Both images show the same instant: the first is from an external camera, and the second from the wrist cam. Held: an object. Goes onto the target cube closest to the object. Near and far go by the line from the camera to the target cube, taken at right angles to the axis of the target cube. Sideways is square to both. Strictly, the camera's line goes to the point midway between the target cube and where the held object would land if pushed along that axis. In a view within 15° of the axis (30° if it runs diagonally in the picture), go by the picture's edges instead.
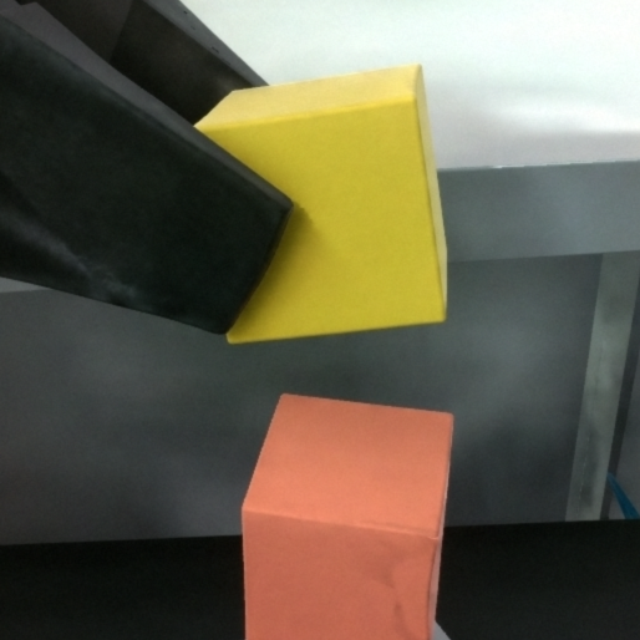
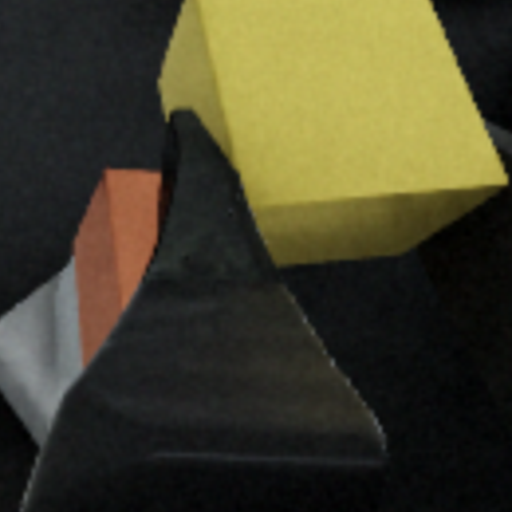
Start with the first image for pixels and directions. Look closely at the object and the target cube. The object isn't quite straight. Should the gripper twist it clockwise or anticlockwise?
clockwise
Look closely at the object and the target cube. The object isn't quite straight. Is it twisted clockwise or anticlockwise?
anticlockwise
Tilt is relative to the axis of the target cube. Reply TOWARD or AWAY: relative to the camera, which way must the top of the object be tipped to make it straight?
TOWARD
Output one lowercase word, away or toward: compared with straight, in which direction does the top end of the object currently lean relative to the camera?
away
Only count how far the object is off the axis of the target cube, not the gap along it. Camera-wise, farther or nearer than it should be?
Nearer
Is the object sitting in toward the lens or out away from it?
in
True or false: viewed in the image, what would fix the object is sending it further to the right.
True
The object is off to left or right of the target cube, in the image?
Left
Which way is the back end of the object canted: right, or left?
It's canted left.
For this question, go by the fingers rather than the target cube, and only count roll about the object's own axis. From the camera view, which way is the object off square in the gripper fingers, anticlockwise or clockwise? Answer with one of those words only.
anticlockwise
